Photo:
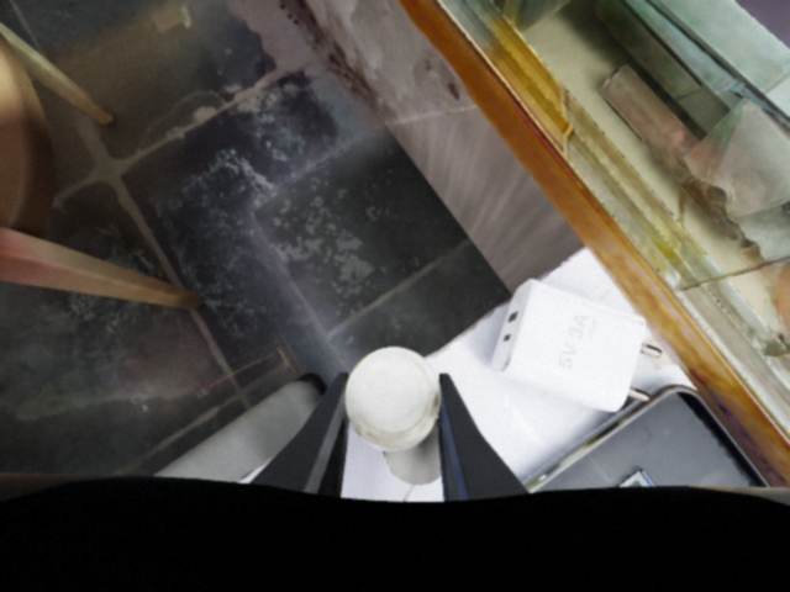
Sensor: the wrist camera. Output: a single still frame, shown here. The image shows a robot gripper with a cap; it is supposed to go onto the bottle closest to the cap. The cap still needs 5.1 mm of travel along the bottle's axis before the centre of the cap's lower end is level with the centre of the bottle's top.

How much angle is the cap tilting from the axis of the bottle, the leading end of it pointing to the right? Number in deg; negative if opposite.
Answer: 1

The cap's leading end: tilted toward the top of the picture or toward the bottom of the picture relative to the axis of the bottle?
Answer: down

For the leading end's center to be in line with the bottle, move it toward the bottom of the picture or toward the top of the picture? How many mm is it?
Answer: down, 16.0 mm

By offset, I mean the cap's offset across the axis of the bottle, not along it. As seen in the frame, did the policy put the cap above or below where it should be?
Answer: Above

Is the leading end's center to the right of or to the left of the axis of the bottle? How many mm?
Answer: left, 8.8 mm
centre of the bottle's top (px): x=418, y=448
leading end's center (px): x=393, y=402
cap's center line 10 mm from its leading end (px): x=392, y=396
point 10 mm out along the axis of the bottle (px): x=420, y=453
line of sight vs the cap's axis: 11°
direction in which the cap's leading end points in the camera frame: [0.03, 0.43, 0.90]
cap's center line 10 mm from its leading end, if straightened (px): x=392, y=404
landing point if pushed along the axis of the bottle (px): x=393, y=401
